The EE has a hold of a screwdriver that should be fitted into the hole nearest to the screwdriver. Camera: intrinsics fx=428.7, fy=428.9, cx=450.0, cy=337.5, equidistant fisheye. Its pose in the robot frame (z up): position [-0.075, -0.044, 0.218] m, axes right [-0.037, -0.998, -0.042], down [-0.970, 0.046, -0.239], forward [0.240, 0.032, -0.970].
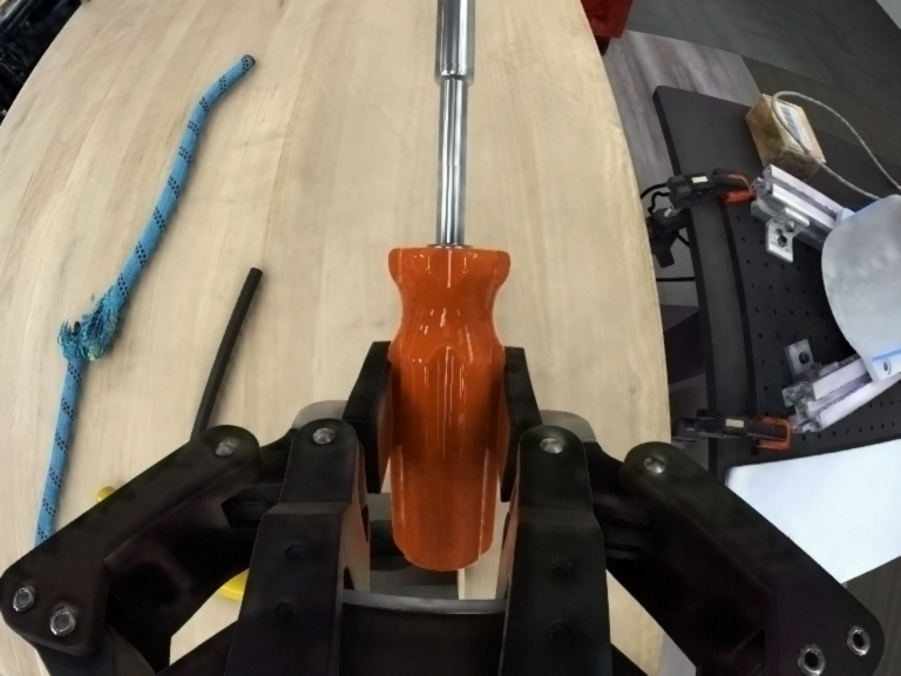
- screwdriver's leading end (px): (442, 546)
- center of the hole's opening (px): (384, 543)
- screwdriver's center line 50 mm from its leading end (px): (446, 390)
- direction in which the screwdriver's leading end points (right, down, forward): [-0.02, 0.98, 0.19]
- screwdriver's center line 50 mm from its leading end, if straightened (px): (431, 389)
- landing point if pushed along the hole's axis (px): (444, 562)
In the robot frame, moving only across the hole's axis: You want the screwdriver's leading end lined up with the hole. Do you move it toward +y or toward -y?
+y
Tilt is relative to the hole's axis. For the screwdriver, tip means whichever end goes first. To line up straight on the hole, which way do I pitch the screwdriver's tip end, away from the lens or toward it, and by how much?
Toward the lens, 2°
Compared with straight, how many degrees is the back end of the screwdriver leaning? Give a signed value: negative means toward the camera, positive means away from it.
-2°
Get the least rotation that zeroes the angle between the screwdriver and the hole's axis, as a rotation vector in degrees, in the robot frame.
[-2, 1, 4]
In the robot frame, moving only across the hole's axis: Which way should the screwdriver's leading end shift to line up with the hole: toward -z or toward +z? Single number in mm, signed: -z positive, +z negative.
9
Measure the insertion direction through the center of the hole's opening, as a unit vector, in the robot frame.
[-0.92, 0.00, -0.40]
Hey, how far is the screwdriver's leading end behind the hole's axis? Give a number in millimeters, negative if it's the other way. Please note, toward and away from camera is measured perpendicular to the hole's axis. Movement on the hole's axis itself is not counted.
-13
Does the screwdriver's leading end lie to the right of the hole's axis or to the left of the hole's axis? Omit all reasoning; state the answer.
right
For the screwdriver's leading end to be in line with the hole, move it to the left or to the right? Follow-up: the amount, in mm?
left, 18 mm
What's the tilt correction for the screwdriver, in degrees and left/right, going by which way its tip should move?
4° right
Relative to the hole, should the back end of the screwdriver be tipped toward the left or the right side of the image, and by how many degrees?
Toward the left side, 4 degrees
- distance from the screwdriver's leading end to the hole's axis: 23 mm
